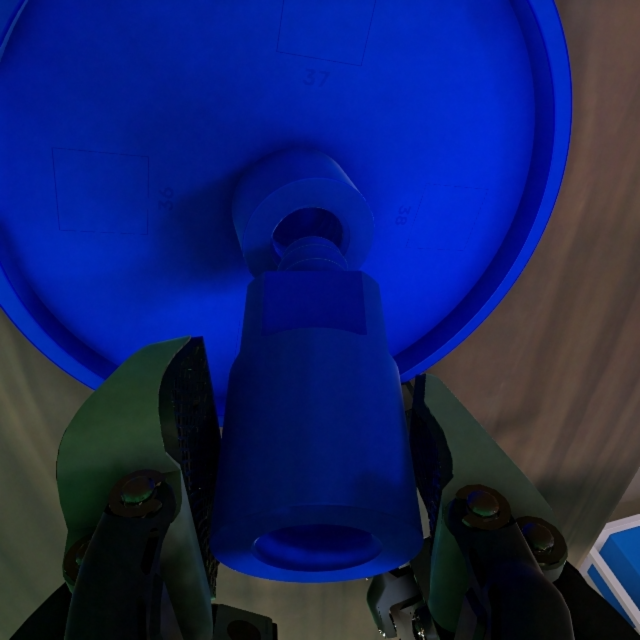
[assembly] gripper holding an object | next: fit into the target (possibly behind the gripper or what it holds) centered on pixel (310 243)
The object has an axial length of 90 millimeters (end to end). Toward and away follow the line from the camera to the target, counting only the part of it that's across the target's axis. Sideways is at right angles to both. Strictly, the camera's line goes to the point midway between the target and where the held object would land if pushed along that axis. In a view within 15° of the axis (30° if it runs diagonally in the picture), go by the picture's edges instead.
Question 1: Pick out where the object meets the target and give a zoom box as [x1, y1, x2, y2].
[190, 100, 550, 460]
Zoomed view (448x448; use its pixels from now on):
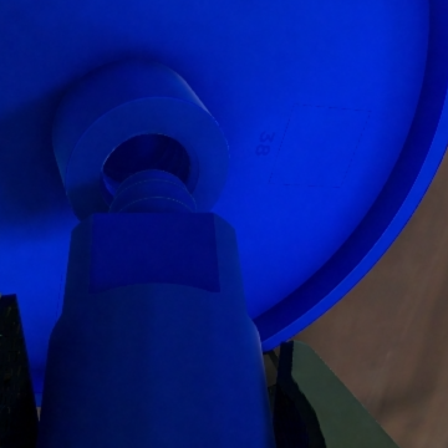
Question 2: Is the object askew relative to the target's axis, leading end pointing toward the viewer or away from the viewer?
toward
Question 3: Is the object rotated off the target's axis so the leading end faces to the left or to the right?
right
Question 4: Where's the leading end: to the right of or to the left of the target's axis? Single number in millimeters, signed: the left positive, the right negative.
+1.0
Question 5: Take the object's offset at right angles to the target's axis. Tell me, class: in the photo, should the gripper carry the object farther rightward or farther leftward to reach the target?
It should carry it farther rightward.
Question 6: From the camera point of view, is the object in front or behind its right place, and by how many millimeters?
Behind, 1.8 mm
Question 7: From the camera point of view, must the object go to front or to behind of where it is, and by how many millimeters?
To front, 1.8 mm
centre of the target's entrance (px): x=149, y=178
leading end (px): x=152, y=193
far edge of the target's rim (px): x=168, y=215
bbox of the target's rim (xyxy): [100, 132, 197, 220]
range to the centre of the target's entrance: 17.2 cm
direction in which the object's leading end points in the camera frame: [-0.02, -0.74, 0.68]
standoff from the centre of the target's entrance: 4.1 mm
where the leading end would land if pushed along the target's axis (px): x=148, y=185
